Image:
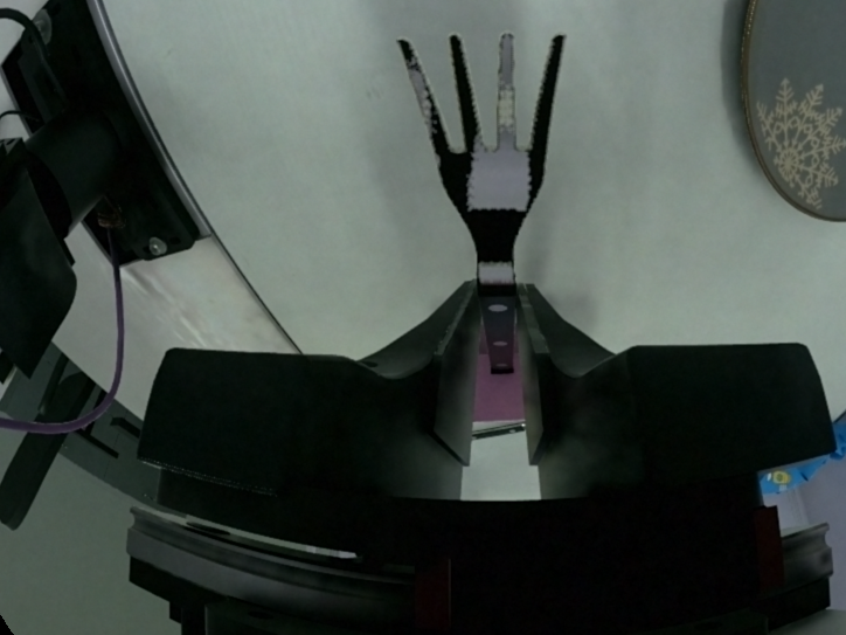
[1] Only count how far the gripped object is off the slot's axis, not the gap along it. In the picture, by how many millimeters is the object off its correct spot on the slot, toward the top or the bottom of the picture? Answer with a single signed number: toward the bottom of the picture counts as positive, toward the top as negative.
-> -1.7 mm

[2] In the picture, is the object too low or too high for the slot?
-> It's too high in the picture.

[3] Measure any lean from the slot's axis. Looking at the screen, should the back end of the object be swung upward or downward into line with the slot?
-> downward

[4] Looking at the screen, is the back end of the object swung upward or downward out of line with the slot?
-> upward

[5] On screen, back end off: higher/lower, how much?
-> Higher, 4°
